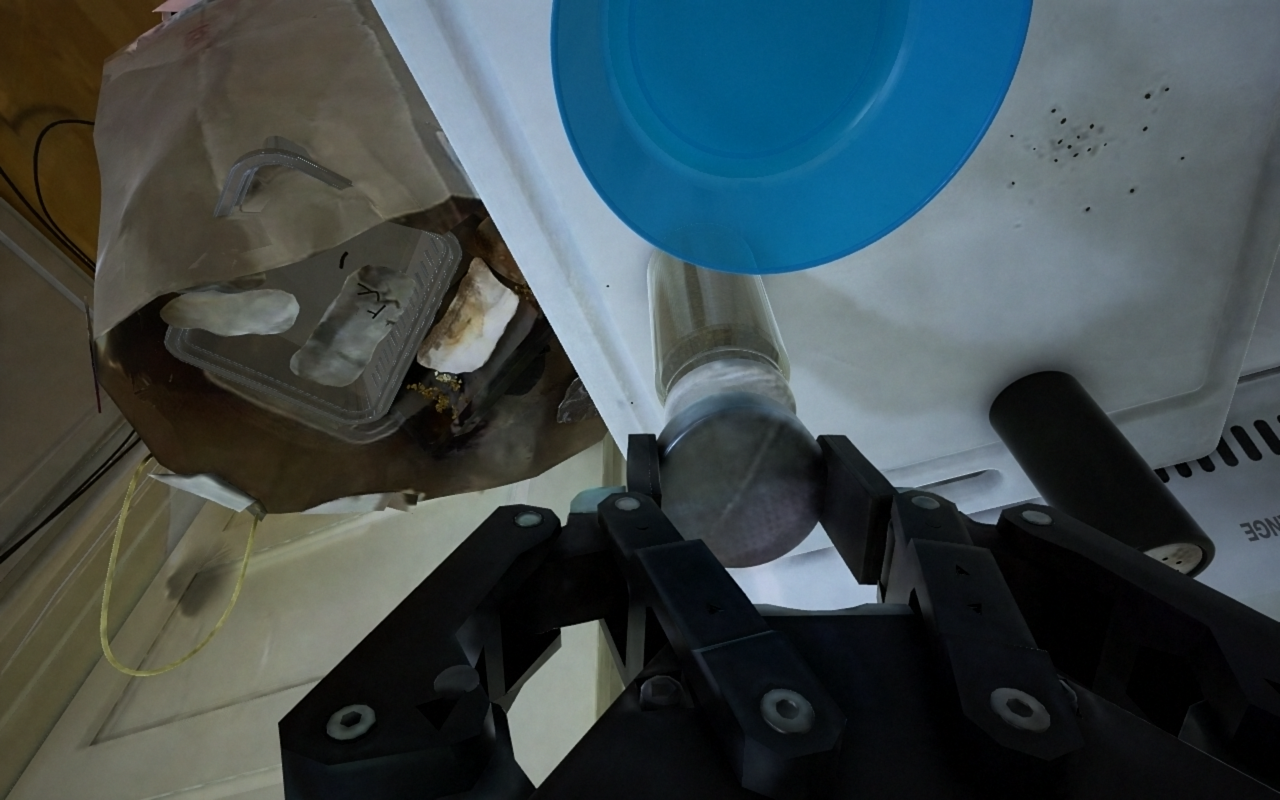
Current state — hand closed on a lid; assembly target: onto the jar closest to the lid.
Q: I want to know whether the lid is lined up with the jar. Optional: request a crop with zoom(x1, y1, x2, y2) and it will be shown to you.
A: zoom(600, 290, 900, 590)
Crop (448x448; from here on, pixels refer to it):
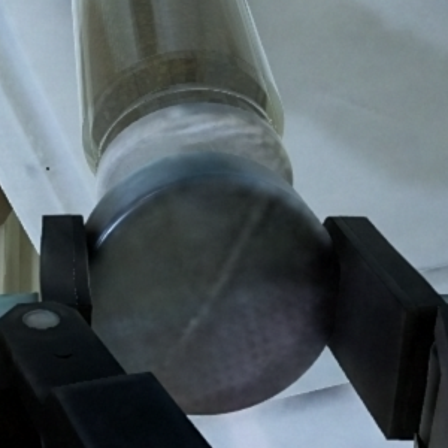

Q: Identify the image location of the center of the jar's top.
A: (195, 197)

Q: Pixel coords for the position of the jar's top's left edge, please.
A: (98, 215)

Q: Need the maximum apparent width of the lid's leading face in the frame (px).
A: 248

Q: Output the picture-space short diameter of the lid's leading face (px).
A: 223

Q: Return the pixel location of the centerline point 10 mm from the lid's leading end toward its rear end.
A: (206, 291)

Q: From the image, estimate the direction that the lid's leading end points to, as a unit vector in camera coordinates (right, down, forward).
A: [-0.03, -0.31, 0.95]

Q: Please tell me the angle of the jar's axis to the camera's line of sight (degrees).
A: 43

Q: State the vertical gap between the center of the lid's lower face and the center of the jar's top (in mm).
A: 18.0

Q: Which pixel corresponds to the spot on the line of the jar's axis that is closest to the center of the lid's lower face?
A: (208, 265)

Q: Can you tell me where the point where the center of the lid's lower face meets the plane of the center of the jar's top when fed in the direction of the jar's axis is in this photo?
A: (184, 200)

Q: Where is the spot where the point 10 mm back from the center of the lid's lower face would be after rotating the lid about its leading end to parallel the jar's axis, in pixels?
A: (204, 309)

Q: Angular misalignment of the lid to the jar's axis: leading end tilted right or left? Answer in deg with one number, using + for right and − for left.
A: -5

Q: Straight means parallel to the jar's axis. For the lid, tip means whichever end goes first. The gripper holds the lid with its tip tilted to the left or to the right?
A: The tip is tilted to the left.

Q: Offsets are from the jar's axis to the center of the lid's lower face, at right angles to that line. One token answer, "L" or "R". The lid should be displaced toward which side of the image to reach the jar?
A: R

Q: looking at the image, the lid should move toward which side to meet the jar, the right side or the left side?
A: the right side

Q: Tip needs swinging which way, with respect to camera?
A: Toward the camera.
